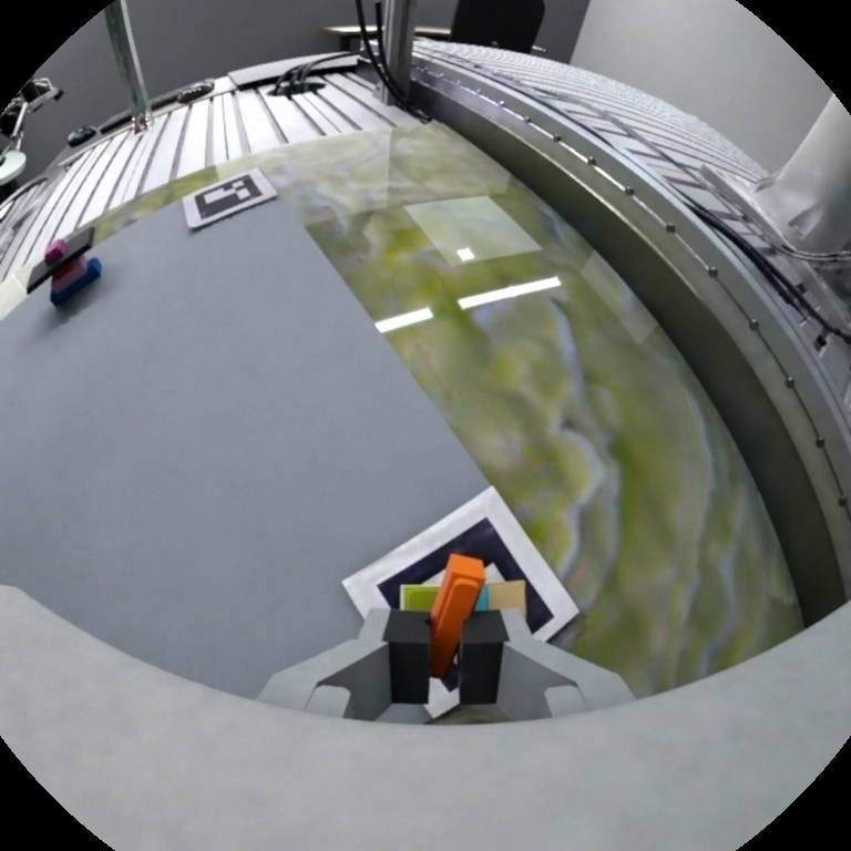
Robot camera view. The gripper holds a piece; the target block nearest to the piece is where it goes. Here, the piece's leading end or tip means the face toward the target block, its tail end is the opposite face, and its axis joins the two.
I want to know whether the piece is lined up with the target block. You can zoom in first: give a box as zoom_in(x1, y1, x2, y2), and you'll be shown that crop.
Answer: zoom_in(330, 520, 520, 710)
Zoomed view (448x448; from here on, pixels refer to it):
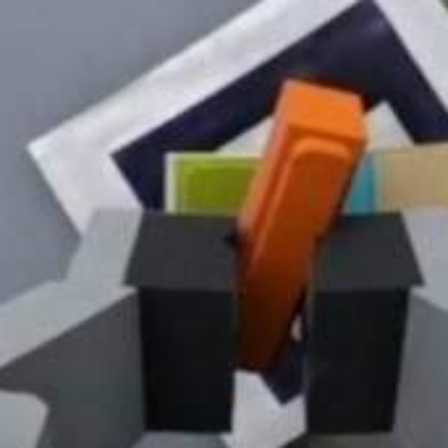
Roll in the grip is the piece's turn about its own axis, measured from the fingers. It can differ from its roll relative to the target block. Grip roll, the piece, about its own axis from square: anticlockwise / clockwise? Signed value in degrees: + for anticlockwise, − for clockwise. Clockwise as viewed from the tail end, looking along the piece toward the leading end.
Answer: -15
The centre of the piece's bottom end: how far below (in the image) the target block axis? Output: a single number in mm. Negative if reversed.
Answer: -2.1
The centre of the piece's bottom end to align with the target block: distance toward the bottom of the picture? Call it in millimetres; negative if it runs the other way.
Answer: 2.1
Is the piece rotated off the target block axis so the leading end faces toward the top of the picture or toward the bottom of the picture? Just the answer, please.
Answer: Up
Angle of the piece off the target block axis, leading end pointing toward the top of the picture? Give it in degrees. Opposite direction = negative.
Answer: 29
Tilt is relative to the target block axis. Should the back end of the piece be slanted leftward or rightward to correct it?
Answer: It should be slanted rightward.
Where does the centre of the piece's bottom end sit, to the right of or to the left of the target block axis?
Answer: Right
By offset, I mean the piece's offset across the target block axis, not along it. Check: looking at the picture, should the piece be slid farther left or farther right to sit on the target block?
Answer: Farther left
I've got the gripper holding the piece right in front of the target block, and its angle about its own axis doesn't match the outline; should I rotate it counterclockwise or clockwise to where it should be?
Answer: Rotate it 14° counterclockwise.
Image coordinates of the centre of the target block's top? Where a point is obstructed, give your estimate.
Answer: (239, 217)
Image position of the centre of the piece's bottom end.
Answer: (278, 211)
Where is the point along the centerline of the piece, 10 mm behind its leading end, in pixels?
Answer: (280, 264)
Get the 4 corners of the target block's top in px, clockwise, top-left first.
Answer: (184, 164), (293, 163), (294, 267), (184, 270)
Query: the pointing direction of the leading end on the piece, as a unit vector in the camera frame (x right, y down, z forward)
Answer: [0.04, -0.08, 1.00]
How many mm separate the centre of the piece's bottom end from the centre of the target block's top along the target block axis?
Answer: Can't tell exactly from nearly end-on: probably 9 to 21 mm. A look from the side would settle it.
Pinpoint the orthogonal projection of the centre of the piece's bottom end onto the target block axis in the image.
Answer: (258, 230)
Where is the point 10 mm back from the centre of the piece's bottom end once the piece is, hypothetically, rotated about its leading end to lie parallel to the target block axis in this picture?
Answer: (296, 218)
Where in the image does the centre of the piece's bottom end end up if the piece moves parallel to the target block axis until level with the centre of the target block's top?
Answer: (256, 201)
